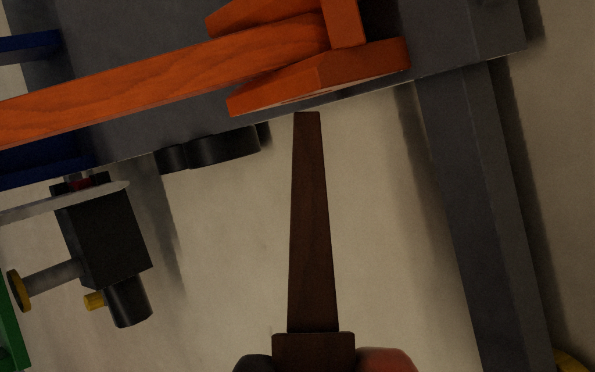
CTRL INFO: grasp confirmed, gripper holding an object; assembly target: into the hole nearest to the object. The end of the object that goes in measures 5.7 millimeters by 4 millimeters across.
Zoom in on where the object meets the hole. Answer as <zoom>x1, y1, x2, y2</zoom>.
<zoom>190, 30, 400, 240</zoom>
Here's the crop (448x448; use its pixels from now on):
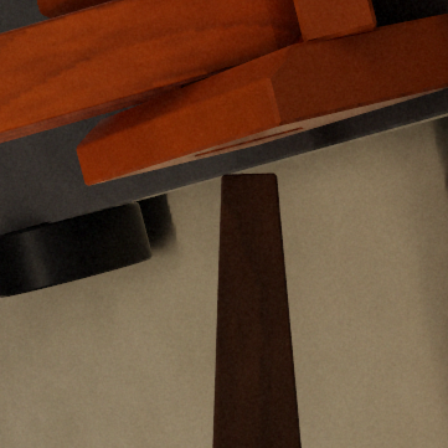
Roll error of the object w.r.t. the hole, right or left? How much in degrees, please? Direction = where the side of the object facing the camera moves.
Right, 7 deg
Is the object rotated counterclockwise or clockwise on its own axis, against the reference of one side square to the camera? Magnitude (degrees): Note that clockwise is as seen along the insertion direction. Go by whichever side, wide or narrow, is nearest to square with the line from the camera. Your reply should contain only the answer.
0 deg
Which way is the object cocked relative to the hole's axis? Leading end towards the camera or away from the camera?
Away
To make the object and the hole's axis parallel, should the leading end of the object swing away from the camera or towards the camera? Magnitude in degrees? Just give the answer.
Towards, 17 deg
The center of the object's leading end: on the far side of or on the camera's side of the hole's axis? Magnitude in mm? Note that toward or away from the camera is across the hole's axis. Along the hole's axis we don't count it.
Hard to tell from this view: somewhere between 3.0 mm to the camera's side and 12.0 mm to the far side. A closer look or another angle would help.
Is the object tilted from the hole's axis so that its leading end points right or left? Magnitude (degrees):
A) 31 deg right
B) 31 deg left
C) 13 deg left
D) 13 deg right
D
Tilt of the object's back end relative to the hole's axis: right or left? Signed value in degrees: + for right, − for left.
-13
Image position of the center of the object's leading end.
(249, 179)
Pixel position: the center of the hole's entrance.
(245, 141)
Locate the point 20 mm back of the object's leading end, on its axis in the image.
(255, 405)
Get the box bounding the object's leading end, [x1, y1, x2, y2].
[220, 171, 277, 186]
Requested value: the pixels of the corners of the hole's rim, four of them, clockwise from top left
(193, 155), (292, 127), (295, 128), (200, 155)
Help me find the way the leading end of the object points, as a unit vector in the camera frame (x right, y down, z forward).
[-0.03, -0.98, 0.19]
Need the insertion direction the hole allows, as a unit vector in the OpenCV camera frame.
[-0.27, -0.96, -0.09]
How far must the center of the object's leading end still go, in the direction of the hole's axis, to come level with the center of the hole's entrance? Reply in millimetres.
3.3 mm
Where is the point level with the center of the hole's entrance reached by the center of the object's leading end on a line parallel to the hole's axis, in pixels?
(239, 143)
